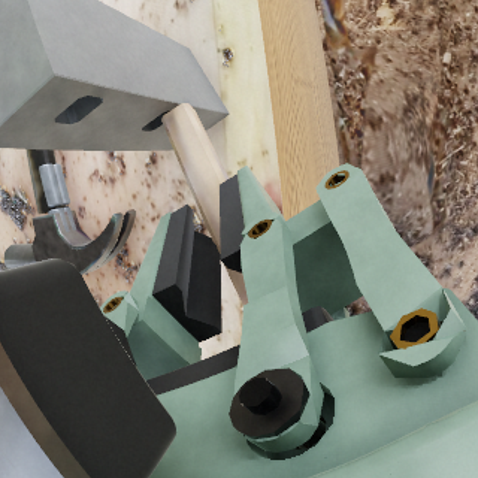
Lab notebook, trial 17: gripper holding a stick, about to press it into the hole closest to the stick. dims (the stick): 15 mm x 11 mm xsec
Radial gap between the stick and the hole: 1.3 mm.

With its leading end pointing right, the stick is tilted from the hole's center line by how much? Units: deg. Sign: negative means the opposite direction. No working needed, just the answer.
5
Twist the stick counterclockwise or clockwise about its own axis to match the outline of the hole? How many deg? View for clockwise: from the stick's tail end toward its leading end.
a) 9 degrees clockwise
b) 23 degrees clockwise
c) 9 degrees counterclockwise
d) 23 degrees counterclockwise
c
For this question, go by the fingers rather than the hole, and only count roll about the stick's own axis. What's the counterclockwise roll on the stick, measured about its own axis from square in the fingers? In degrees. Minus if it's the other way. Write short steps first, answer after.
Across its leading end, its midline runs from (165, 123) to (191, 106)
Square in the fingers, that would run from (165, 124) to (191, 106)
So it's rolled about 0°
=> 0
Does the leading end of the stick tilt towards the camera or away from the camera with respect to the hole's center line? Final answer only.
Away
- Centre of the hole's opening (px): (159, 121)
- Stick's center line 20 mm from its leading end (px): (192, 147)
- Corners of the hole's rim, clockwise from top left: (138, 130), (166, 110), (179, 112), (152, 131)
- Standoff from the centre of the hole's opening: 3.3 mm
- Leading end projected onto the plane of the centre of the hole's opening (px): (175, 109)
